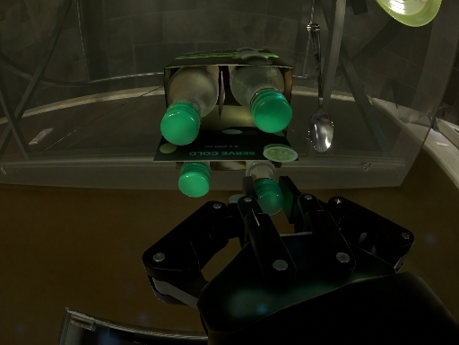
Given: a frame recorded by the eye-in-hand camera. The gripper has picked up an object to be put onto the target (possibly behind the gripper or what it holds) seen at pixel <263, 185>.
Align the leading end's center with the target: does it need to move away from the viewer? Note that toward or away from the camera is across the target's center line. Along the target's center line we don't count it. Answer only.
No

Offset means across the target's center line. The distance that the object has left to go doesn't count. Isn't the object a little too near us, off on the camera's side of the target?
No

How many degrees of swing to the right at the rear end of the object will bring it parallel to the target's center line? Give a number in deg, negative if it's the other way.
-1

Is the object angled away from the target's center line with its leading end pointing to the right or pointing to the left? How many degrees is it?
1° left

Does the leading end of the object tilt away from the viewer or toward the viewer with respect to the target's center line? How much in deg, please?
3° away
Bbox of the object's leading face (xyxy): [249, 178, 280, 201]
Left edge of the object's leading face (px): (249, 194)
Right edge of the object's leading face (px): (280, 187)
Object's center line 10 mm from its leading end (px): (266, 199)
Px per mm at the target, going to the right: 1.2
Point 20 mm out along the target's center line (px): (267, 204)
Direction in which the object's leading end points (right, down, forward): [-0.03, -0.60, 0.80]
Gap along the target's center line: 1.8 mm
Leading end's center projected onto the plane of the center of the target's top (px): (264, 189)
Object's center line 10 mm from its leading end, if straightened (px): (266, 199)
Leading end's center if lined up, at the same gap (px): (263, 187)
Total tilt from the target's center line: 3°
